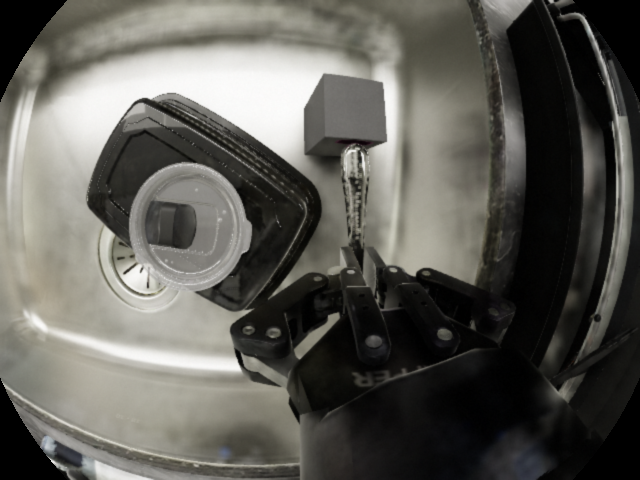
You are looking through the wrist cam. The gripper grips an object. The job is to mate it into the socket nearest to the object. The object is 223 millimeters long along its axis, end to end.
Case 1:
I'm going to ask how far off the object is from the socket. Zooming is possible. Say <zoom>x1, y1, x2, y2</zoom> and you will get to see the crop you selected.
<zoom>290, 130, 410, 250</zoom>
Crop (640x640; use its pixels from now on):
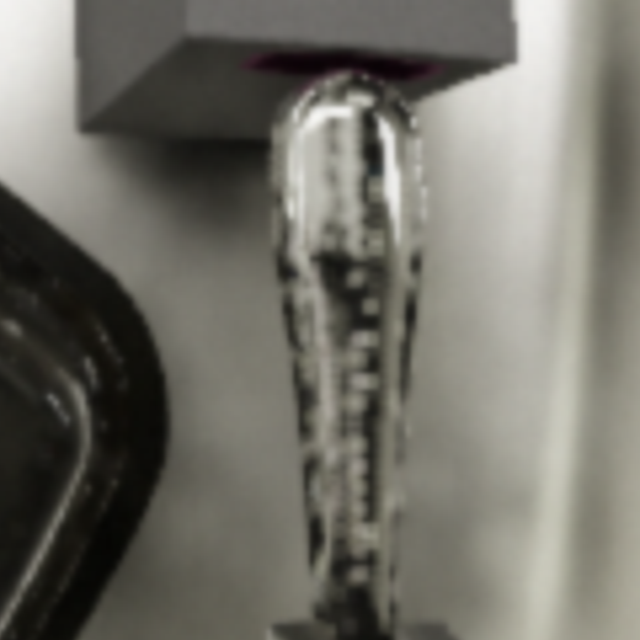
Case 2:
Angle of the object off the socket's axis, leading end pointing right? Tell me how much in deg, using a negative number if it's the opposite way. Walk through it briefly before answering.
Leading end at (344, 72)
50 mm back along its center line: (354, 450)
If it were straight, that would be at (350, 450)
The difference has a component of 4.7 px right
At about 7.59 px/mm, that's 4.7 / 7.59 = 0.6 mm
Its tail end leans asin(0.6 / 50) = 1° that way, so its leading end points left
Answer: -1
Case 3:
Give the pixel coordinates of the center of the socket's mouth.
(344, 66)
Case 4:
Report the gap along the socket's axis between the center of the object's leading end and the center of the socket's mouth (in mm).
1.7
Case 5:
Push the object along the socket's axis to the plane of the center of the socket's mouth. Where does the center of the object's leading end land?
(344, 60)
